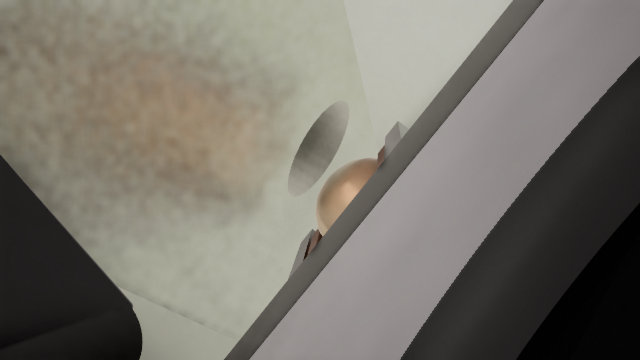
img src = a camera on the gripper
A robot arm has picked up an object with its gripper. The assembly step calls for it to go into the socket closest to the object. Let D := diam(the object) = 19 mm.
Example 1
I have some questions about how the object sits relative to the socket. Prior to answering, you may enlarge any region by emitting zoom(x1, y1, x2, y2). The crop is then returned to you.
zoom(150, 40, 400, 290)
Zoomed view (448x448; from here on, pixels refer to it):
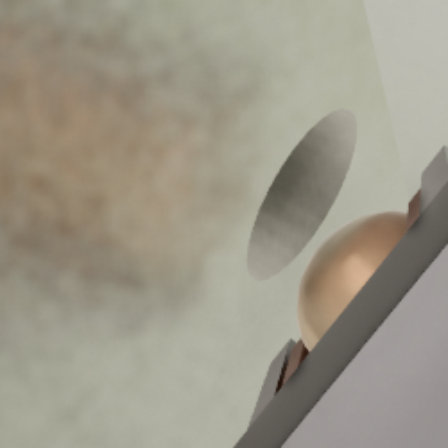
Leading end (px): (327, 244)
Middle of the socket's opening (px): (303, 195)
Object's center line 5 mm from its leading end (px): (361, 277)
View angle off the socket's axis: 71 deg
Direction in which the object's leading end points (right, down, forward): [-0.68, -0.66, 0.31]
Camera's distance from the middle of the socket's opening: 14.3 cm
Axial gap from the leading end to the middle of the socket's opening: 7.1 mm
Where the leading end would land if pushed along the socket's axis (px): (270, 211)
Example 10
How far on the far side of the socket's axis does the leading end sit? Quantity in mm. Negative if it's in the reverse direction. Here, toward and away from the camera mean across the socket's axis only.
-6.9
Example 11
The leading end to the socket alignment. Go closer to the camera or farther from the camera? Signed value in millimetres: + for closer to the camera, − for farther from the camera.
-6.9
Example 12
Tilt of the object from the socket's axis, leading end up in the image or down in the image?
Up
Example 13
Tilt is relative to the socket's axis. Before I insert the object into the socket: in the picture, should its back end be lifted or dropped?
Lifted
